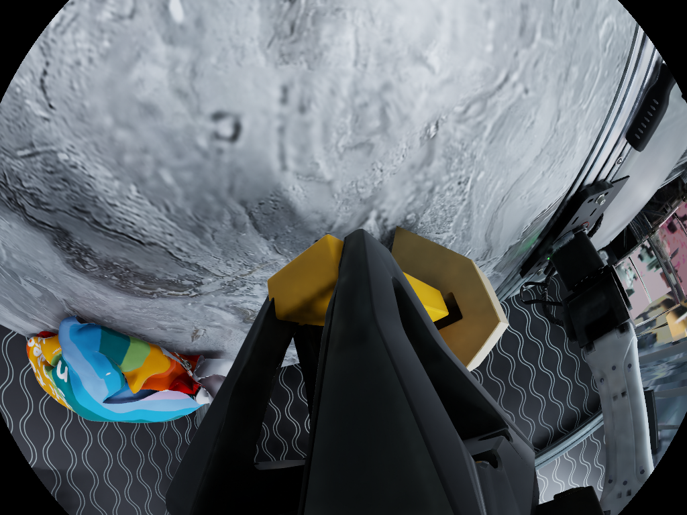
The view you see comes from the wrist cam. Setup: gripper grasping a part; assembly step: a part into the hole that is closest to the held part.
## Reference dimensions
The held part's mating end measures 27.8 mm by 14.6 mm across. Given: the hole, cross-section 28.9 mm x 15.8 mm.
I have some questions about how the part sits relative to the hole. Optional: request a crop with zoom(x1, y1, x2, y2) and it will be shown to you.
zoom(240, 240, 460, 460)
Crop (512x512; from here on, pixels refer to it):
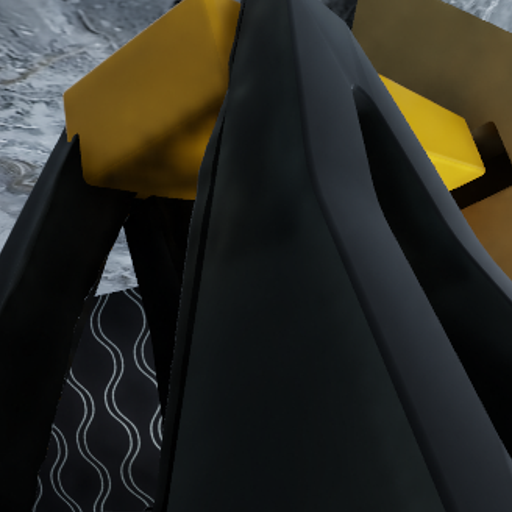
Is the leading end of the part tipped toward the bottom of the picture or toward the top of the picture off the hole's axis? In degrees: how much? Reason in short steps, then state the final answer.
Leading end at (424, 170)
50 mm back along its center line: (309, 142)
If it were straight, that would be at (305, 147)
The difference has a component of 5.8 px toward the top of the picture
At about 6.08 px/mm, that's 5.8 / 6.08 = 1.0 mm
Its tail end leans asin(1.0 / 50) = 1° that way, so its leading end points toward the bottom of the picture
Answer: 1° down
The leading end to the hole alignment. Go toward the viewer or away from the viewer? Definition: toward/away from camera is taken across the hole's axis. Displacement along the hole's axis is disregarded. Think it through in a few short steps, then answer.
Leading end at (424, 170), hole at (451, 177)
Gap along the axis ≈ 1.5 mm
Pushed straight in, it lands at (426, 170)
Its miss has a component of 25.3 px away from the viewer
Scale that way ≈ 3.91 px/mm
Offset = 25.3 / 3.91 = 6.5 mm
Answer: toward
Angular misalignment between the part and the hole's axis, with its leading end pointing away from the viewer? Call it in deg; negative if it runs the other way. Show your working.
If it were straight, the part would be seen about 23° from end-on
It's seen about 23° from end-on
Its tail end leans 23 - 23 = 0°
Answer: 0
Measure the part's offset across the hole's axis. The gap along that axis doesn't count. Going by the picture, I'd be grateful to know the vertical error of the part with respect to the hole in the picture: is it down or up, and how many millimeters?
Up, 0.6 mm
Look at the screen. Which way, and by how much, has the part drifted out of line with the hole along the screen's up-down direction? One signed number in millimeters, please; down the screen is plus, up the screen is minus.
-0.6 mm
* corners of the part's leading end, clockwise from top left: (365, 166), (464, 116), (488, 173), (384, 221)
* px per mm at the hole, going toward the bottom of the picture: 4.3
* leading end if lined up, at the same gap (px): (449, 177)
